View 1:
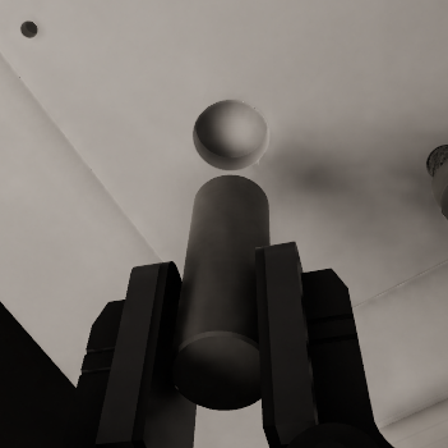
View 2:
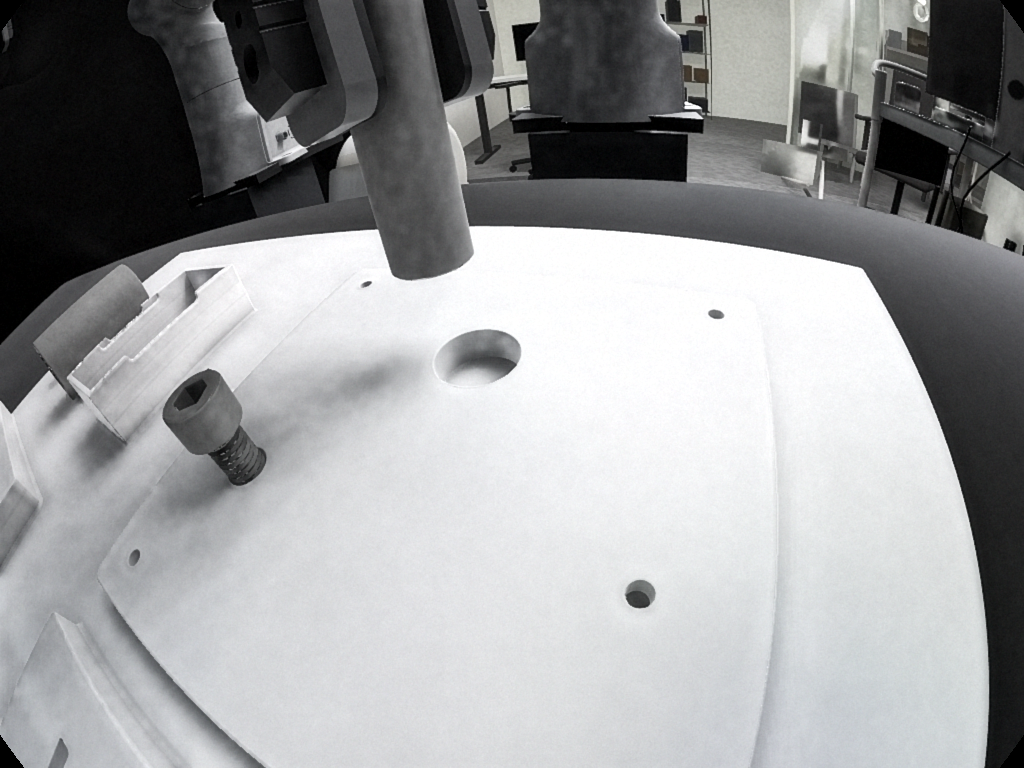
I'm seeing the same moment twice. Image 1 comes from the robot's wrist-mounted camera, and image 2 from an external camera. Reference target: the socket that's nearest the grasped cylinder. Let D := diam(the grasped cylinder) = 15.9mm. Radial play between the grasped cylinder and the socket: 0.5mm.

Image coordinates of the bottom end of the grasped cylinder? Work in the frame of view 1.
(231, 206)
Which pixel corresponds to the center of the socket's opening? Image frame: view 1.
(230, 136)
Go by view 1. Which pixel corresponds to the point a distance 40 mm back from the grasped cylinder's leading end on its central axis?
(223, 333)
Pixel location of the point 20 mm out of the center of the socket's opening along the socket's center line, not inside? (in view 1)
(230, 172)
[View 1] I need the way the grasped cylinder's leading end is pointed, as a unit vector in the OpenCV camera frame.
[0.09, -0.44, 0.89]
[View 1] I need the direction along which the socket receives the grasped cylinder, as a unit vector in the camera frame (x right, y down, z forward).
[0.07, -0.38, 0.92]
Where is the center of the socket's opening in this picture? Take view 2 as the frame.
(476, 355)
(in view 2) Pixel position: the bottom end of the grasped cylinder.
(432, 262)
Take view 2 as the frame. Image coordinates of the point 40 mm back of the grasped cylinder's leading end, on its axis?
(381, 50)
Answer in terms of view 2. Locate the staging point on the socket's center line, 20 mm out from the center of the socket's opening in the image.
(455, 263)
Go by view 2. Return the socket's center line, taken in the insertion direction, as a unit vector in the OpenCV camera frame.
[0.13, 0.73, 0.68]
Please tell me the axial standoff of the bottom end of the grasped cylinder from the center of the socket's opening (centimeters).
1.75 cm
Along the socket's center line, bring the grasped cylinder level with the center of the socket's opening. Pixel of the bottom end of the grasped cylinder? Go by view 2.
(452, 336)
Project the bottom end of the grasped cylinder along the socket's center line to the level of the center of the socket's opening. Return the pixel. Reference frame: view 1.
(231, 172)
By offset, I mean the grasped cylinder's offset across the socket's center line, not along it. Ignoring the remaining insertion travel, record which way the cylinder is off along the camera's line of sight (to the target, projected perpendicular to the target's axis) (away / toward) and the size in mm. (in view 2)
Away, 8.3 mm
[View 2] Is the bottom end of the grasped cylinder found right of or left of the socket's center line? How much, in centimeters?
Left, 0.38 cm
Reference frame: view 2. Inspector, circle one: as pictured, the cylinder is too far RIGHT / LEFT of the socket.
Left
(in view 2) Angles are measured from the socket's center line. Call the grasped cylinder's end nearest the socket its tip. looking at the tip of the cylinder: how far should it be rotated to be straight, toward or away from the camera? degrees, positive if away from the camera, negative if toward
+4°
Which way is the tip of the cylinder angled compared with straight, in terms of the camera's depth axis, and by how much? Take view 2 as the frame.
Toward the camera, 4°
